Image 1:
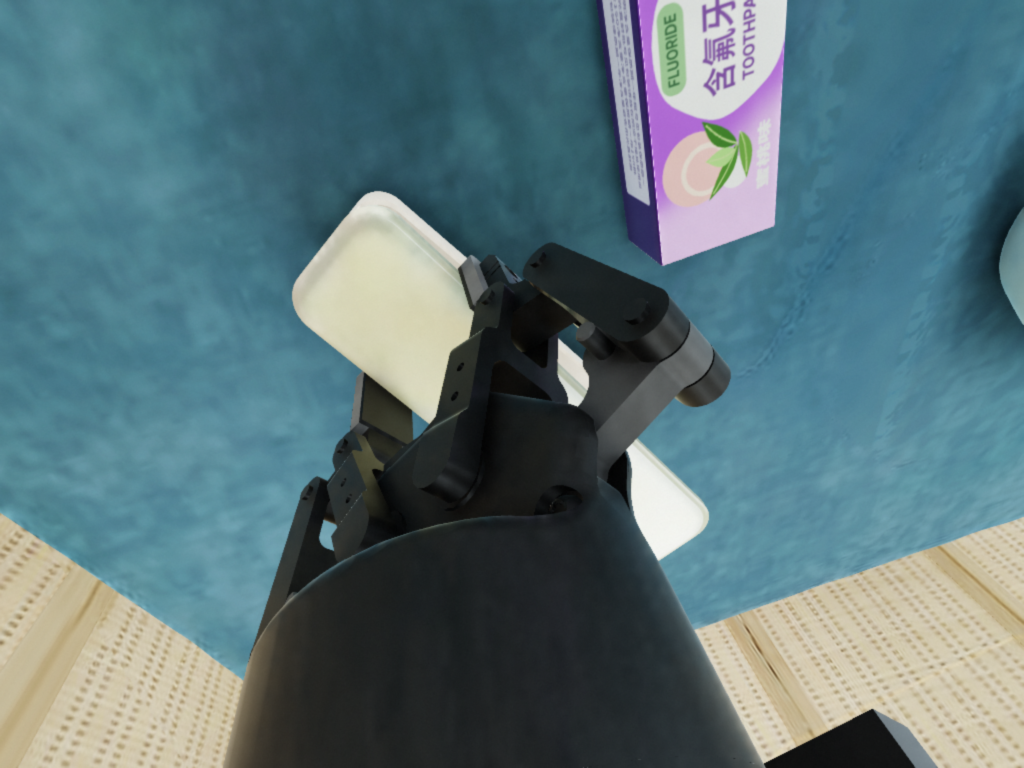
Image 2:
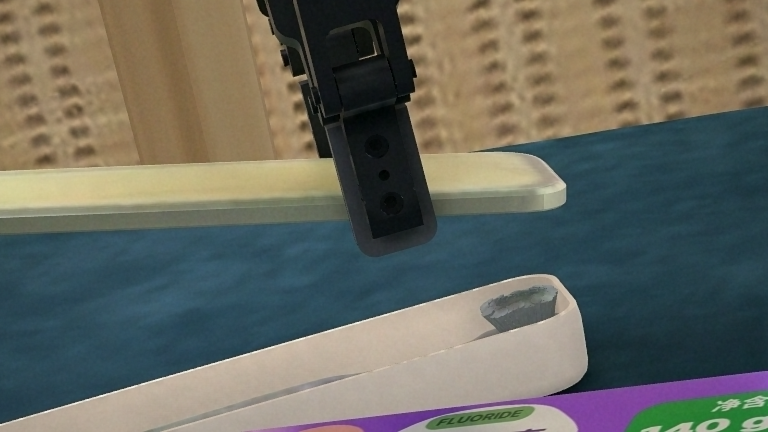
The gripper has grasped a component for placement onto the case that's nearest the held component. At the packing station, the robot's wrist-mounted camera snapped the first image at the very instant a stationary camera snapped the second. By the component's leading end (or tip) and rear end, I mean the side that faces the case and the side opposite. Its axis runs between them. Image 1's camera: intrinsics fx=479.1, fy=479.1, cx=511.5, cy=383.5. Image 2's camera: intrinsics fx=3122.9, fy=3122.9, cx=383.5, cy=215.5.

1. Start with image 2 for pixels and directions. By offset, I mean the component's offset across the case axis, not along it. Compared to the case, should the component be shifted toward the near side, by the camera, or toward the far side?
Toward the far side, 1.8 mm.
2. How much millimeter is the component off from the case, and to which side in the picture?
4.1 mm to the right
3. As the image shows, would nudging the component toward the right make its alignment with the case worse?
Yes
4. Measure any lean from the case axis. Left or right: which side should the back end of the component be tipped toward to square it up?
Left
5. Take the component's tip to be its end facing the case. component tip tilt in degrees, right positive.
-14
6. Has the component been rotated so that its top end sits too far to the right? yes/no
yes
